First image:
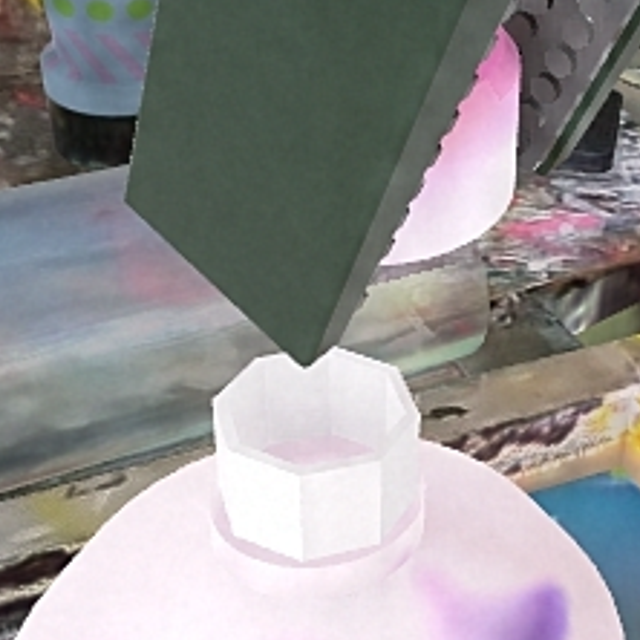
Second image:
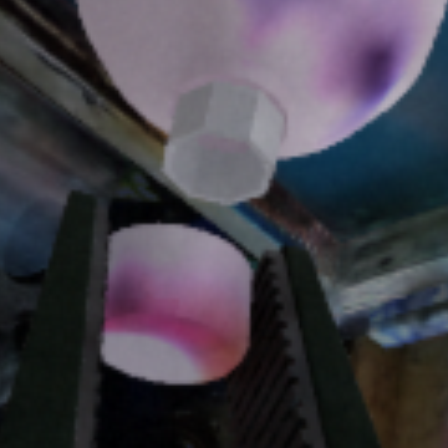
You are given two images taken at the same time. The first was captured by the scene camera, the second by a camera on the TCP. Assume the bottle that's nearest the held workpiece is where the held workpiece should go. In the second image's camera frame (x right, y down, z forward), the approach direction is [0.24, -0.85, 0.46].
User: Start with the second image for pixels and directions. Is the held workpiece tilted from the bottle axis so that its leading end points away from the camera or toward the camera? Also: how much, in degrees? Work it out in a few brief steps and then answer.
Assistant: Leading end at (172, 270)
10 mm back along its center line: (166, 320)
If it were straight, that would be at (160, 319)
The difference has a component of 0.6 px toward the camera
At about 2.87 px/mm, that's 0.6 / 2.87 = 0.2 mm
Its rear end leans asin(0.2 / 10) = 1° that way, so its leading end points away from the camera
Answer: away, 1°
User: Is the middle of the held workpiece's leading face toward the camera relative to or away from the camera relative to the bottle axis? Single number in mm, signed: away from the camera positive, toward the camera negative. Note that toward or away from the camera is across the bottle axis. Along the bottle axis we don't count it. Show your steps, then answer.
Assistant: The second image: leading end at (172, 270), bottle at (216, 168)
The first image: leading end at (376, 182), bottle at (316, 406)
Let g be the gap along the axis, d the offset away from the second image's camera, and s the offset to the right in the second image
s ≈ -3.6 mm
In the second image it looks 18.4 mm out along the axis: 0.78 g + 0.63 d + 0.01 s = 18.4
In the first image it looks 6.4 mm across the axis (right is positive): -0.85 d - 0.52 s = 6.4
Solving: g = 27.9 mm, d = -5.3 mm
Answer: -5.3
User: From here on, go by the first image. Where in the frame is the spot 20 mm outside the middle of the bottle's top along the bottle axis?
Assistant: (313, 253)
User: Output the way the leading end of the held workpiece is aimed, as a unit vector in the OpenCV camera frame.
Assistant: [-0.05, 0.78, 0.63]
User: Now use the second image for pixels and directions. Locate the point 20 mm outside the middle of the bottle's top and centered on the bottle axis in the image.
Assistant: (197, 253)
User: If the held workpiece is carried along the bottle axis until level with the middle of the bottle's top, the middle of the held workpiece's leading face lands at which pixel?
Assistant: (202, 147)
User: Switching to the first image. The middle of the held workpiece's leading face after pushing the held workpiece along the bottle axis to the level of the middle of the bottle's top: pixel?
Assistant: (375, 402)
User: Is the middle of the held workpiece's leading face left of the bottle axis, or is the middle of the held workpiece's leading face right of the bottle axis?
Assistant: right
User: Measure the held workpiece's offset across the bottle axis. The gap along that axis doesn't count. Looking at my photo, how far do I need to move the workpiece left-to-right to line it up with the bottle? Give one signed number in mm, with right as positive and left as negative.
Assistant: -6.4 mm
